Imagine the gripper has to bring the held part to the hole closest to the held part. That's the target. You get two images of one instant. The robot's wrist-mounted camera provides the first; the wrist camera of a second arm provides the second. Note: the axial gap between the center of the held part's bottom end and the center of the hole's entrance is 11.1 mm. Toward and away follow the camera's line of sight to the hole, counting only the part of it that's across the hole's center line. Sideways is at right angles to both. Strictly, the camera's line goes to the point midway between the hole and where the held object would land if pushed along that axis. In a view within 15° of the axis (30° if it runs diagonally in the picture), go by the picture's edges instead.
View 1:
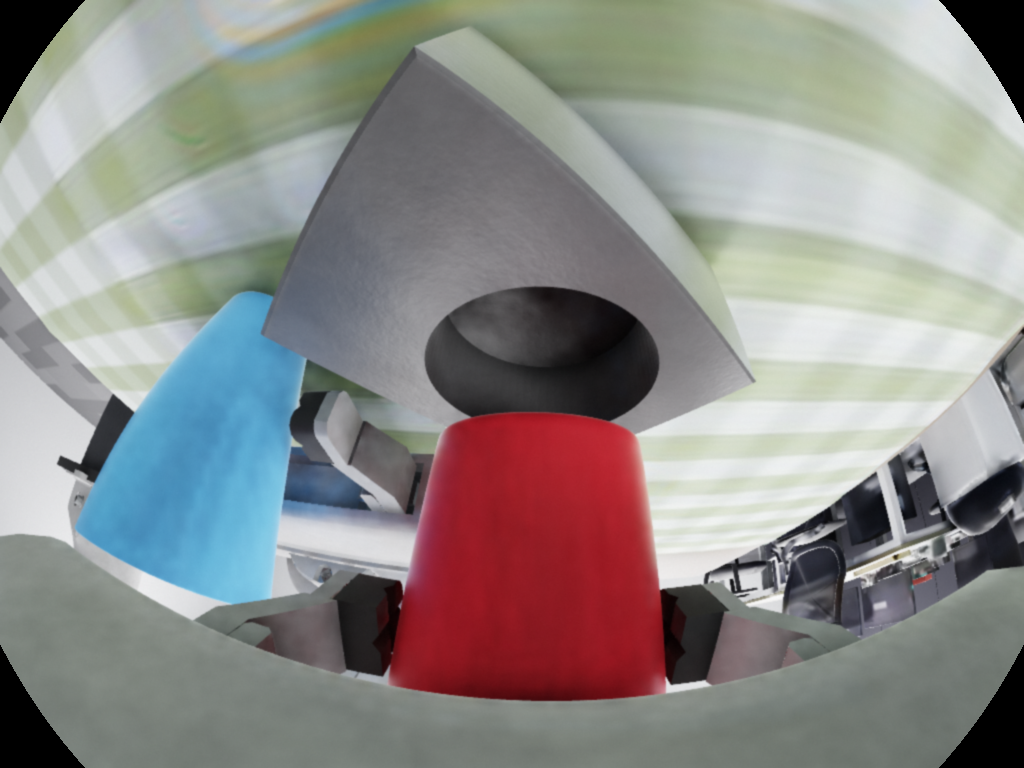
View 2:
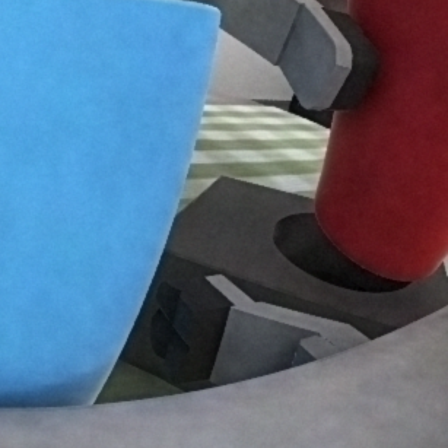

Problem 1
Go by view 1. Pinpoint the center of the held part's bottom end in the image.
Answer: [539, 441]
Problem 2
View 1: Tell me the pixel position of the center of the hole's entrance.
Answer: [541, 376]
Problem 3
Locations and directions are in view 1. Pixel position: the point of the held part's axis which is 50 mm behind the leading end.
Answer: [529, 652]
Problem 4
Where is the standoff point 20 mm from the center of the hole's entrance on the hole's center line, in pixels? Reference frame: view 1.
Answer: [538, 456]
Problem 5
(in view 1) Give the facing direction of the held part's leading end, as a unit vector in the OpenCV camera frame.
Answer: [0.05, -0.92, 0.38]
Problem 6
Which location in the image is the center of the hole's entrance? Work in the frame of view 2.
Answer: [346, 246]
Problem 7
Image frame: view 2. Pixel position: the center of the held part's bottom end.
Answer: [377, 229]
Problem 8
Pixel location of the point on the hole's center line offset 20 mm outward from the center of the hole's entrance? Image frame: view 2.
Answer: [363, 188]
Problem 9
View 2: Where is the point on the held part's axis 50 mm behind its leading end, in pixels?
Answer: [441, 66]
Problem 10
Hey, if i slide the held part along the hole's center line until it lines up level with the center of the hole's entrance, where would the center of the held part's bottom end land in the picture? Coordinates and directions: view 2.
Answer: [365, 262]
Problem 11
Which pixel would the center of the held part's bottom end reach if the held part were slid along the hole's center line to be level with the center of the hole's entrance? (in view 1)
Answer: [540, 402]
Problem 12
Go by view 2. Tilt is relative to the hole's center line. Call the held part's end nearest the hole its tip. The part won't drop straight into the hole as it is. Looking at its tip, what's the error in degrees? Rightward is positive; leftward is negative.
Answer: -10.0°
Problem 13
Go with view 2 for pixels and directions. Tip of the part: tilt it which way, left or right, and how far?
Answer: 10.0° to the right
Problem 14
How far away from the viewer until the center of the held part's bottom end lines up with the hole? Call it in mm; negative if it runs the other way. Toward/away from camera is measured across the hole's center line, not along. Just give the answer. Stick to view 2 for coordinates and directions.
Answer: 6.7
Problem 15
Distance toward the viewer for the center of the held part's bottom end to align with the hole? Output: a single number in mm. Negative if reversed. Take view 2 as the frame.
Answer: -6.7
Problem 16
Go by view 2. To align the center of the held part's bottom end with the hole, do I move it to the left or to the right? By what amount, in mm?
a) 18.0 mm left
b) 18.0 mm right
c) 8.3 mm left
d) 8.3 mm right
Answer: c
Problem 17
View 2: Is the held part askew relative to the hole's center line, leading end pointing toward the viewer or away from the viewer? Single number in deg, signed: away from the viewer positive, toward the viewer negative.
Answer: 8.1
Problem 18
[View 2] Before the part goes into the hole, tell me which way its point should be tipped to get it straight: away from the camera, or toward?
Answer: Toward
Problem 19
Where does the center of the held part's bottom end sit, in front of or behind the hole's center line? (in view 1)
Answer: behind
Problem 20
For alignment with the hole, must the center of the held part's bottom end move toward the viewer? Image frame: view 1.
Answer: yes
